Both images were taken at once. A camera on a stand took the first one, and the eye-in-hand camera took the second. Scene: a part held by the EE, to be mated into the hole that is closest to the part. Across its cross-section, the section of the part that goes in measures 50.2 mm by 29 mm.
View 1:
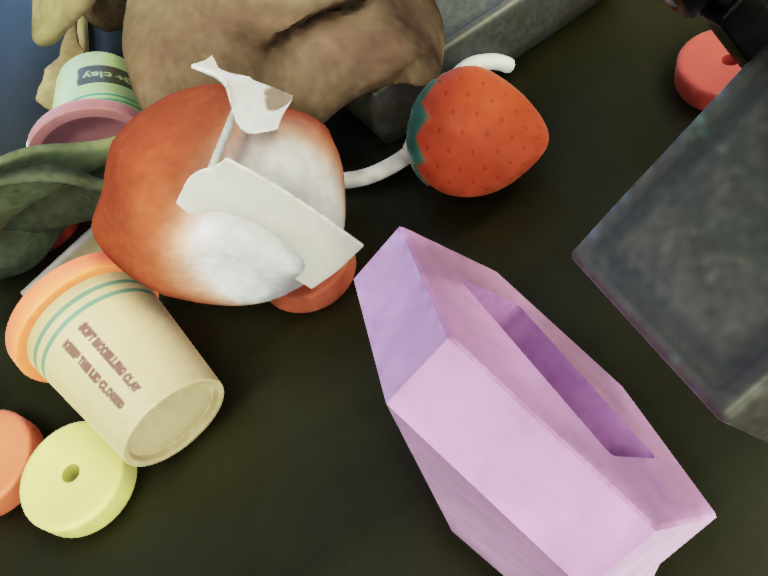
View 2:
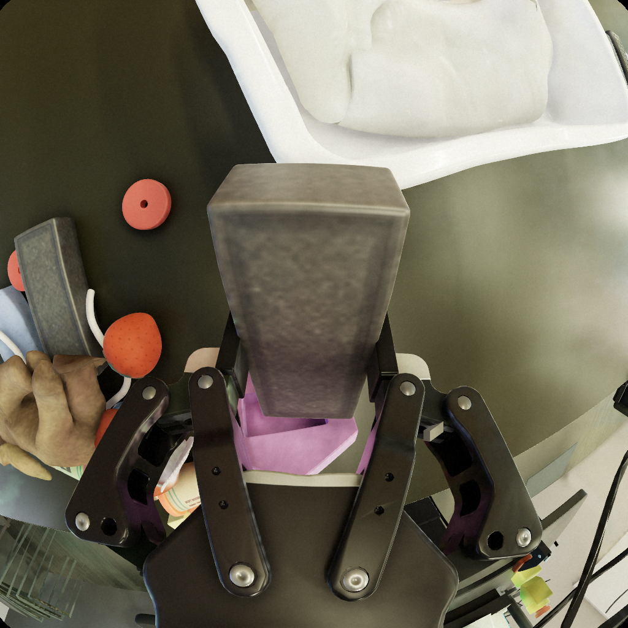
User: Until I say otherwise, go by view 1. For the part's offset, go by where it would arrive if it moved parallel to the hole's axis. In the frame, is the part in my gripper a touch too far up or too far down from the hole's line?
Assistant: down
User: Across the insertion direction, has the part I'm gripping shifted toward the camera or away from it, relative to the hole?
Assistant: It has shifted toward the camera.
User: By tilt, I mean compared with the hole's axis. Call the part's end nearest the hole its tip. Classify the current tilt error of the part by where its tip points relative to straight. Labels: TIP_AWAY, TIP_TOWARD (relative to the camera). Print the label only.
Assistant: TIP_AWAY
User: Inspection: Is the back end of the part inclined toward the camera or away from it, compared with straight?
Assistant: The back end is inclined 3.4° toward the camera.
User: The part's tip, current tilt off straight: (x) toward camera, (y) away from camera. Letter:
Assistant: y
